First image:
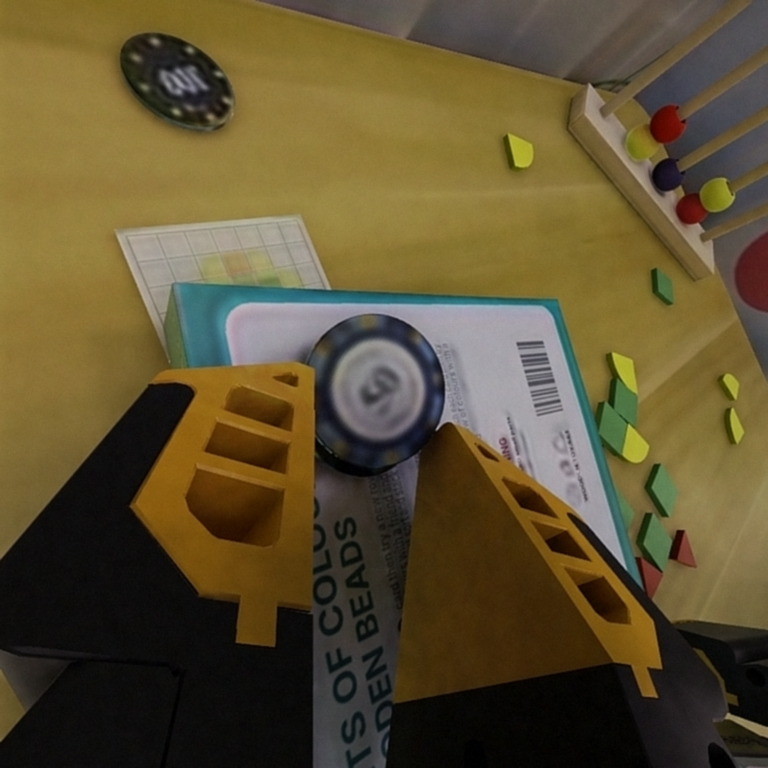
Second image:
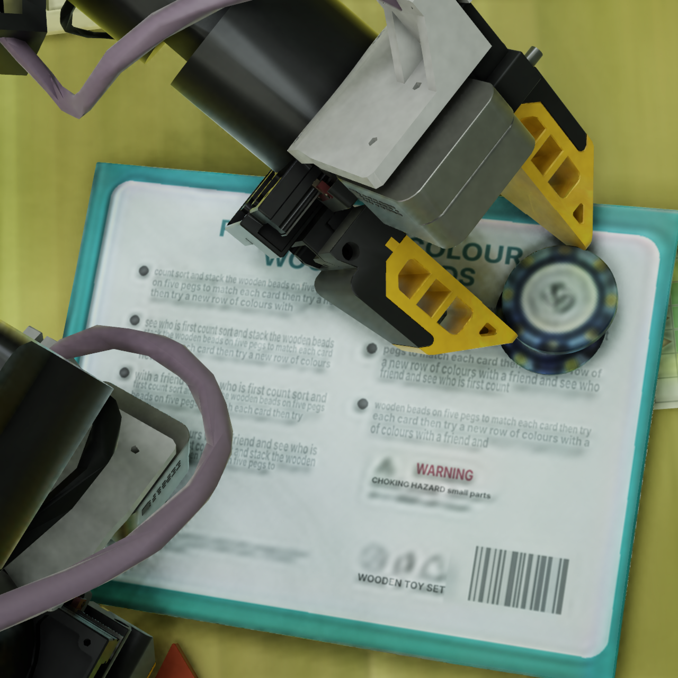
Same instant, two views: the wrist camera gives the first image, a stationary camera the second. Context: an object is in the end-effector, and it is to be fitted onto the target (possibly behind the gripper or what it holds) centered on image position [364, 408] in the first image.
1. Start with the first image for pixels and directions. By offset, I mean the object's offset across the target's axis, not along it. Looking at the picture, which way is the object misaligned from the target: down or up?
Up
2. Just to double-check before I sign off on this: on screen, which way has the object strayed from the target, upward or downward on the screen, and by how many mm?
Upward, 3.6 mm
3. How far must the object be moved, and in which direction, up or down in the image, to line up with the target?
3.6 mm down
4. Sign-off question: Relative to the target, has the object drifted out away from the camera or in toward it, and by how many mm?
In toward the camera, 3.5 mm
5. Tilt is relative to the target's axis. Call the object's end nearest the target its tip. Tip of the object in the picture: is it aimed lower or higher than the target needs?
higher
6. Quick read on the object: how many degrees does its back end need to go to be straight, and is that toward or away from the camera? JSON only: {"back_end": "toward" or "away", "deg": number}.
{"back_end": "away", "deg": 12}
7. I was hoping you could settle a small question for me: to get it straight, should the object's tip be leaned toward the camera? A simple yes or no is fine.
Yes
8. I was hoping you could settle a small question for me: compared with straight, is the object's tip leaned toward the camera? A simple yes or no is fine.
No
